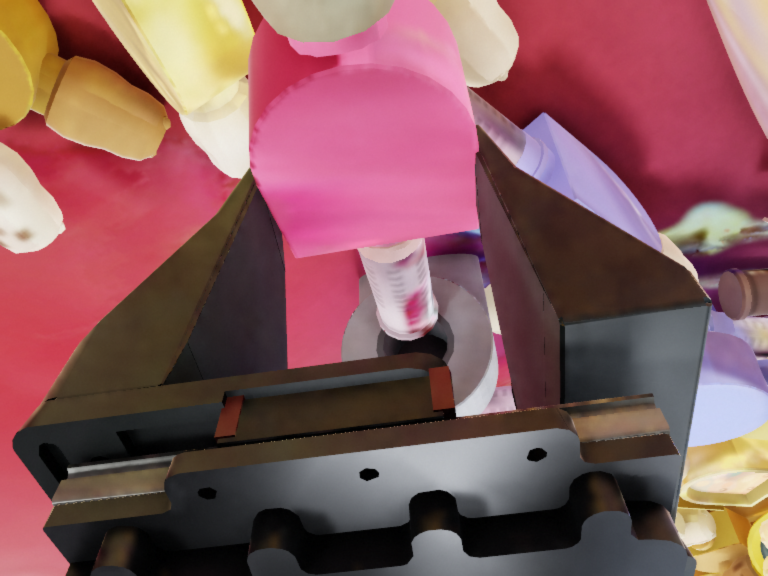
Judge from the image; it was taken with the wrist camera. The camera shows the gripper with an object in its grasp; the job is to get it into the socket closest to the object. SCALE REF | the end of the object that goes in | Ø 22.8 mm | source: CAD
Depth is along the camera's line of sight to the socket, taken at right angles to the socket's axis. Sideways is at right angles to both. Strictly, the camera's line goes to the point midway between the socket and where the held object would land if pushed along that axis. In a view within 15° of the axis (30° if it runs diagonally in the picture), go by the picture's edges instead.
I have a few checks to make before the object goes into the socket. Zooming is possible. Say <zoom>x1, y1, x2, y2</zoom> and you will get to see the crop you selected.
<zoom>270, 170, 490, 390</zoom>
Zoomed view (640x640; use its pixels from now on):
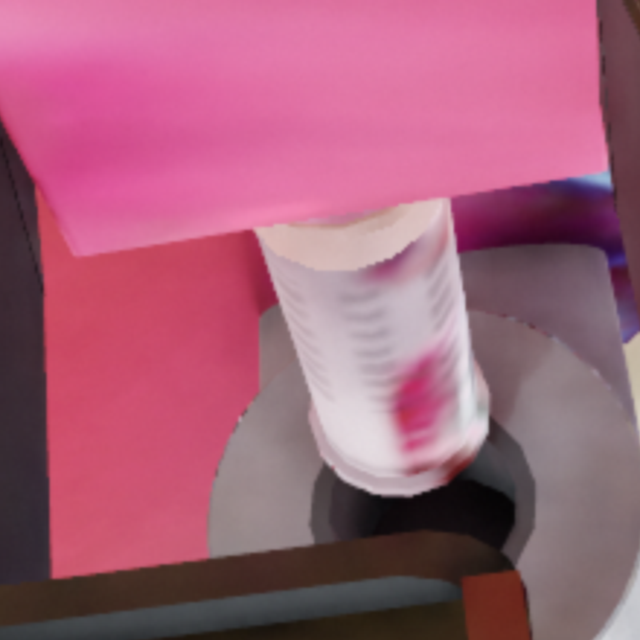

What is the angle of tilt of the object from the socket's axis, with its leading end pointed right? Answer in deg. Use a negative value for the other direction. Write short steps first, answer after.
Leading end at (401, 416)
50 mm back along its center line: (353, 221)
If it were straight, that would be at (311, 231)
The difference has a component of 42.0 px right
At about 9.48 px/mm, that's 42.0 / 9.48 = 4.4 mm
Its back end leans asin(4.4 / 50) = 5° that way, so its leading end points left
=> -5

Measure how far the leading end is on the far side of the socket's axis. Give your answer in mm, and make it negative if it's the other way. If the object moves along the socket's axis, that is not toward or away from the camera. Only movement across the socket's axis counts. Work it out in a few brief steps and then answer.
Leading end at (401, 416), socket at (421, 505)
Gap along the axis ≈ 2.1 mm
Pushed straight in, it lands at (404, 422)
Its miss has a component of 82.1 px to the far side
Scale that way ≈ 7.09 px/mm
Offset = 82.1 / 7.09 = 11.6 mm
=> 11.6

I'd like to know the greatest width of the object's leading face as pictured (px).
180 px

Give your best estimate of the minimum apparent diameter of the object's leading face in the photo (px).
160 px

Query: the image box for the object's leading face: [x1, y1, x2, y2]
[312, 336, 490, 498]

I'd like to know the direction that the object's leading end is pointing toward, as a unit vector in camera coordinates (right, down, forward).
[0.13, 0.44, 0.89]

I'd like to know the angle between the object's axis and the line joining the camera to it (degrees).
25°
